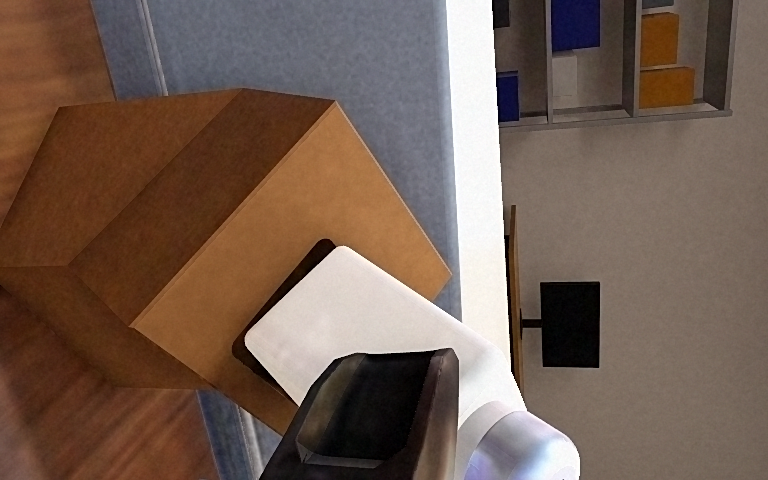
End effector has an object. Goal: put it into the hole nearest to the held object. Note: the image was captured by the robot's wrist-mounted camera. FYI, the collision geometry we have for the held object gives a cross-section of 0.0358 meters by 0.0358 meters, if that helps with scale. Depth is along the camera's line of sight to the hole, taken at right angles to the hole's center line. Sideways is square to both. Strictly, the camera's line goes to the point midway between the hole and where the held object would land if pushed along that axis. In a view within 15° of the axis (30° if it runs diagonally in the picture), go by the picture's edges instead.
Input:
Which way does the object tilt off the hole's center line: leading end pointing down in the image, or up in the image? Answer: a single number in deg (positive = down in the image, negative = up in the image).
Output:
-3

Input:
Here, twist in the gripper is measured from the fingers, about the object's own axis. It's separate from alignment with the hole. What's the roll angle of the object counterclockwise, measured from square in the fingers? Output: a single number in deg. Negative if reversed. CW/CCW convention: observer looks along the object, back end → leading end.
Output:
-4

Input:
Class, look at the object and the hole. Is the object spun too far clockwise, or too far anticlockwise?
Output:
clockwise

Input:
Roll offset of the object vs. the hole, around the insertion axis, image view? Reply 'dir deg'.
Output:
cw 6

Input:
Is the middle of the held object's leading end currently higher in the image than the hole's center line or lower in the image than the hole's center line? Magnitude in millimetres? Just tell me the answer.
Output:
higher, 1 mm

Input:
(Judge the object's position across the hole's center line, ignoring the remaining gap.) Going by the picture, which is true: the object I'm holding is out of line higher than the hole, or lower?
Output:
higher

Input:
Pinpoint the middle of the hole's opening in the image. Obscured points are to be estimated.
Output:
x=317, y=329

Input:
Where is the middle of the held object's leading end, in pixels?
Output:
x=320, y=327

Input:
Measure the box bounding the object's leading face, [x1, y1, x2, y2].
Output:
[237, 239, 388, 409]

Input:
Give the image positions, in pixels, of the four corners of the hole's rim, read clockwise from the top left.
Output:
x=324, y=232, x=391, y=312, x=311, y=418, x=225, y=350

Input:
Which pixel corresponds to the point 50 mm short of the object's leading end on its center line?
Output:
x=453, y=424

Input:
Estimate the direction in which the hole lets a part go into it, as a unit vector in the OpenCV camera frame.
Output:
[-0.65, -0.25, 0.72]

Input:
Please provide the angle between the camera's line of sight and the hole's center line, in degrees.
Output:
42°

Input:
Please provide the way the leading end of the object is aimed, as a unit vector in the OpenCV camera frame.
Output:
[-0.63, -0.30, 0.72]

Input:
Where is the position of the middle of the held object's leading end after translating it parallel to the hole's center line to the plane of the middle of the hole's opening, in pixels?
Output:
x=318, y=326
